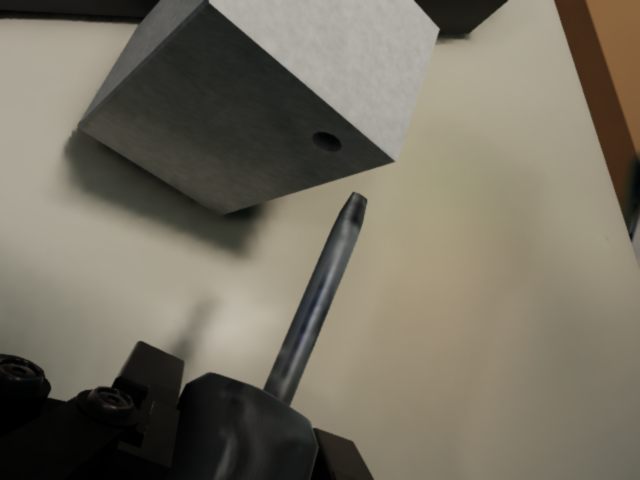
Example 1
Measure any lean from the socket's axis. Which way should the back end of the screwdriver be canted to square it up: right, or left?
It should be canted right.
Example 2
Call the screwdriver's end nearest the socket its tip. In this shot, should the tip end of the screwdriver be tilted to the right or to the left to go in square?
It should be tilted to the left.
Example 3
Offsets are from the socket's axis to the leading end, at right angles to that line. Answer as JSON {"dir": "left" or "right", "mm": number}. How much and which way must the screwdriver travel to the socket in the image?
{"dir": "left", "mm": 9.7}
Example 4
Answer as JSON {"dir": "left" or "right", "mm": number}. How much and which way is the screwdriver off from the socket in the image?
{"dir": "right", "mm": 9.7}
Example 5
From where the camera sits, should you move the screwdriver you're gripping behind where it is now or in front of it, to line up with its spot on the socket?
Behind
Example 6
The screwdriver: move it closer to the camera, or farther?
Farther
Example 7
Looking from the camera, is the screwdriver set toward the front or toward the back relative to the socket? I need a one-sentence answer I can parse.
It is set toward the front.
